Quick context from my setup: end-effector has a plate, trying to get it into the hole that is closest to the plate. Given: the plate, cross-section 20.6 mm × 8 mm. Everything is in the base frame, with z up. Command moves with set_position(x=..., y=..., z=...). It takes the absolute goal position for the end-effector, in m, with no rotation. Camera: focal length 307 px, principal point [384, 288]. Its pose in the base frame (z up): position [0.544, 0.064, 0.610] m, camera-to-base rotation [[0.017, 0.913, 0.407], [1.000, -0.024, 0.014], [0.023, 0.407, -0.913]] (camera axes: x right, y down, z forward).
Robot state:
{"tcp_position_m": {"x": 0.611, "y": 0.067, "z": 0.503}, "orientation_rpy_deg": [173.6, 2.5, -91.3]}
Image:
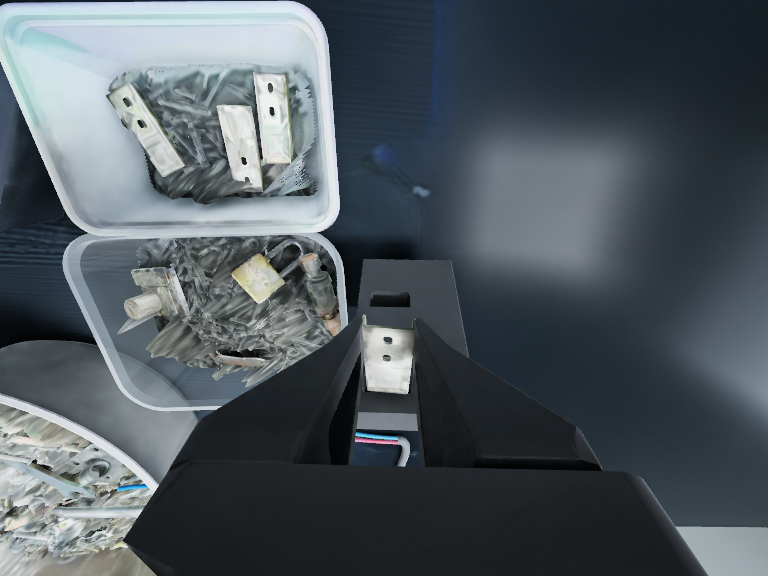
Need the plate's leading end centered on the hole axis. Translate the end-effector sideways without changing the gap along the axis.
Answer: set_position(x=0.609, y=0.067, z=0.499)
